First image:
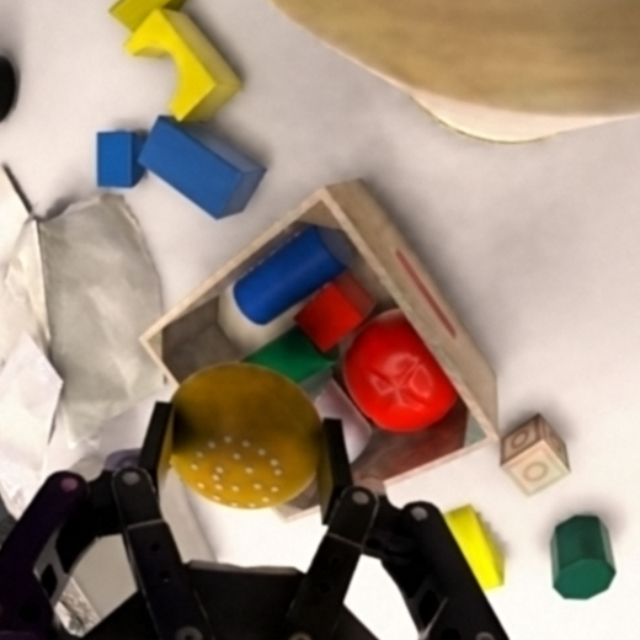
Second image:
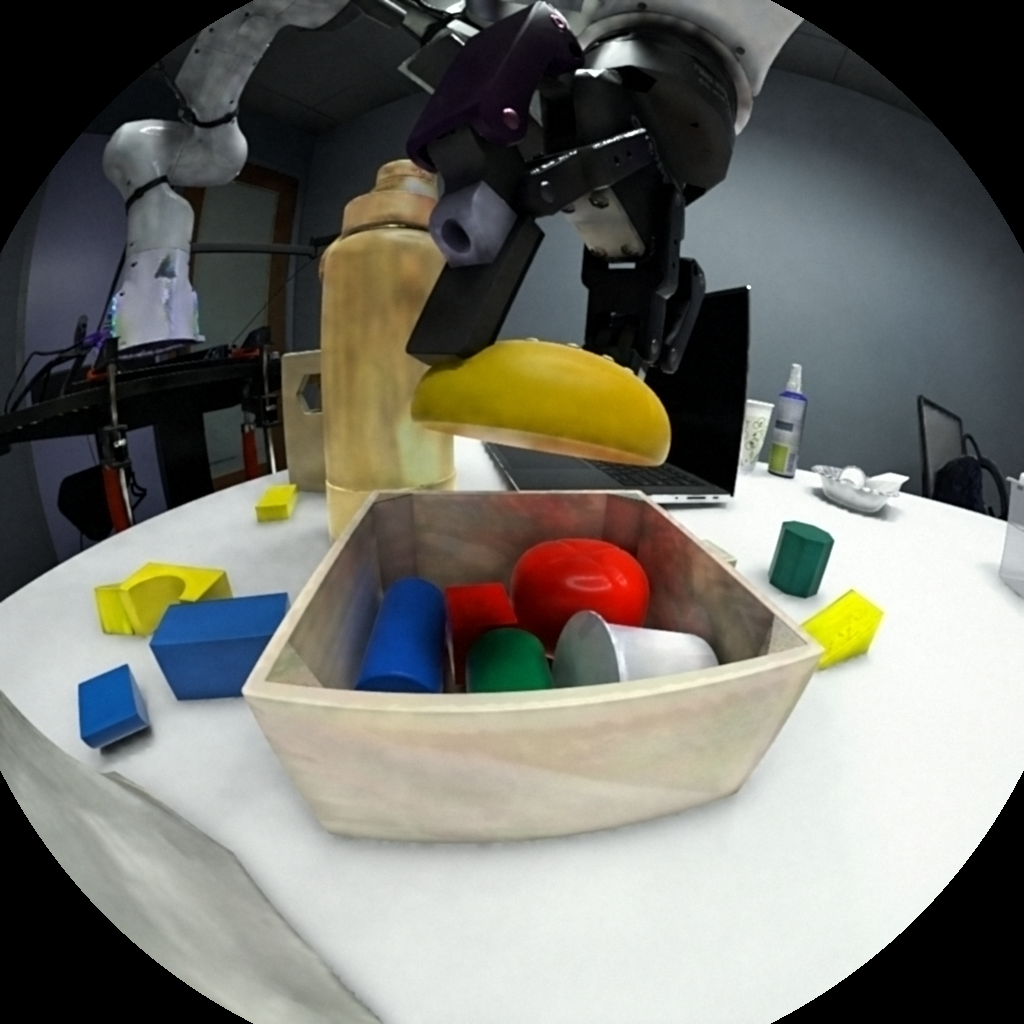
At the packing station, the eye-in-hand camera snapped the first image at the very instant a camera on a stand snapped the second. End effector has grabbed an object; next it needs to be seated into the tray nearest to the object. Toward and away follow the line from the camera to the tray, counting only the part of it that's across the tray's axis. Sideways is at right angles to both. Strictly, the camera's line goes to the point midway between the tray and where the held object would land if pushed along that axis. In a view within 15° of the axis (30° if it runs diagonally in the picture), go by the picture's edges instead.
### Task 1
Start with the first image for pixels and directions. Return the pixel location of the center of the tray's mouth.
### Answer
x=301, y=387

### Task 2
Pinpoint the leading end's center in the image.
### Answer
x=244, y=432

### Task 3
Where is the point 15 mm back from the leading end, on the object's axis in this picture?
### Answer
x=237, y=453

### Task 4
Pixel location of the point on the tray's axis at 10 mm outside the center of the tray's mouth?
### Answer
x=293, y=397

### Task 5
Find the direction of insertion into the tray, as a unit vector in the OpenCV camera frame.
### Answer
[0.35, -0.34, 0.87]

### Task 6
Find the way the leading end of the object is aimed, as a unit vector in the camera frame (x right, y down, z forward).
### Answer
[0.10, -0.34, 0.94]

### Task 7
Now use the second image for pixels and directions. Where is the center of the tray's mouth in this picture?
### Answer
x=533, y=549

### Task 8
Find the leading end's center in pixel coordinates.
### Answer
x=537, y=444

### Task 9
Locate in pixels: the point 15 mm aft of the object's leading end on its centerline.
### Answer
x=546, y=388

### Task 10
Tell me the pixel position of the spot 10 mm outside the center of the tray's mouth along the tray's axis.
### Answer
x=534, y=520

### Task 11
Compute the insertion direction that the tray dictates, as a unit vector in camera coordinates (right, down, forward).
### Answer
[-0.04, 0.94, 0.34]

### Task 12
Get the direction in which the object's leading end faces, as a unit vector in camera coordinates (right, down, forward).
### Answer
[-0.16, 0.98, 0.12]

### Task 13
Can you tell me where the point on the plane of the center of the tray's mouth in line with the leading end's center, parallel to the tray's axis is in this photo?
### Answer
x=529, y=568

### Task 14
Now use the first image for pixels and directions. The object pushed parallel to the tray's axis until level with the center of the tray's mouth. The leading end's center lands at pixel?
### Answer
x=277, y=393

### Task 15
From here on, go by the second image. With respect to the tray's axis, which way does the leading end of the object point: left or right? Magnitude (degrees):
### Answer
6° left

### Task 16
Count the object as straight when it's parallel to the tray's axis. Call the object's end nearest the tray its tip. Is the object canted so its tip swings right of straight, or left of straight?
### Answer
Left

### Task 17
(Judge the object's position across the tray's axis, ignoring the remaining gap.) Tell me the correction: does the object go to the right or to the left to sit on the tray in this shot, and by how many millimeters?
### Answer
To the right, 0.7 millimeters

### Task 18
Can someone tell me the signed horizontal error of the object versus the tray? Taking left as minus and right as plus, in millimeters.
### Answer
-0.7 mm

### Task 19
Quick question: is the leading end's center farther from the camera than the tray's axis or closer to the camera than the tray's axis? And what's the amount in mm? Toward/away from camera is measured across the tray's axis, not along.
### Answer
13.0 mm closer

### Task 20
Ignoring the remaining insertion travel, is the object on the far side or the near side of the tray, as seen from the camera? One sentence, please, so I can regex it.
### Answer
It is on the near side.

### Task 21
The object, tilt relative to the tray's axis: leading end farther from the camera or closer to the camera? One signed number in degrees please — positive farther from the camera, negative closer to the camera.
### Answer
-14

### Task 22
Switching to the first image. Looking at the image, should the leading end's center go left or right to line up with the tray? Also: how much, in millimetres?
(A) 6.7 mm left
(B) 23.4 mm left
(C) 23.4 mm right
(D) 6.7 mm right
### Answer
D
